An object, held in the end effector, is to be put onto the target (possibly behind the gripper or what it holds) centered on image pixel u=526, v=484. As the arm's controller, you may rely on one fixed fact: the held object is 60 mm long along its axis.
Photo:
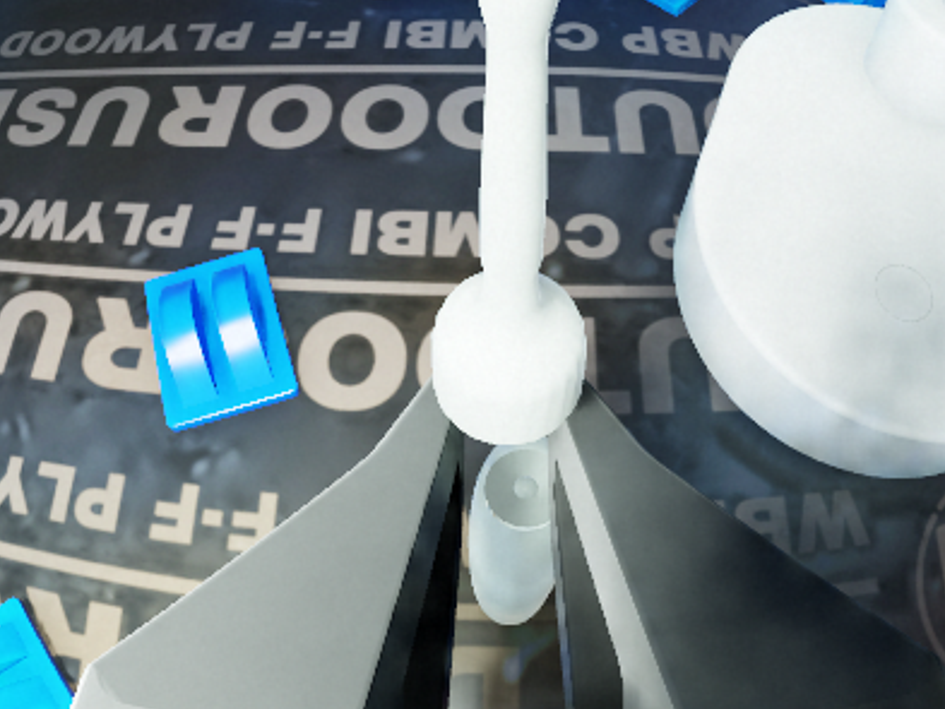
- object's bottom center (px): (507, 377)
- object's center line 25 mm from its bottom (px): (511, 260)
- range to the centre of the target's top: 12.7 cm
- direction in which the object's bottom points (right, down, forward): [-0.01, 0.65, 0.76]
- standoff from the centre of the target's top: 35.1 mm
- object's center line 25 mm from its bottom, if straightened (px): (515, 267)
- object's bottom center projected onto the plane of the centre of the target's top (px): (501, 464)
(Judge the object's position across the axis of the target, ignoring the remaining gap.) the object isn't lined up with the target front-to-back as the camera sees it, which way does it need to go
forward, toward the camera
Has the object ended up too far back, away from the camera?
Yes
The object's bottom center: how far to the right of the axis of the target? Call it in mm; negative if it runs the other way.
-4.3
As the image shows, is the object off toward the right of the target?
No
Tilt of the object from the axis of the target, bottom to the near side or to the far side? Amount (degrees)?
2 degrees to the near side
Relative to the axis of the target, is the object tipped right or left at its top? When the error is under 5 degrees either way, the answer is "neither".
neither
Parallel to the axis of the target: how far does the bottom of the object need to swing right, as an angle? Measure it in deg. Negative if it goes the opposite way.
-1
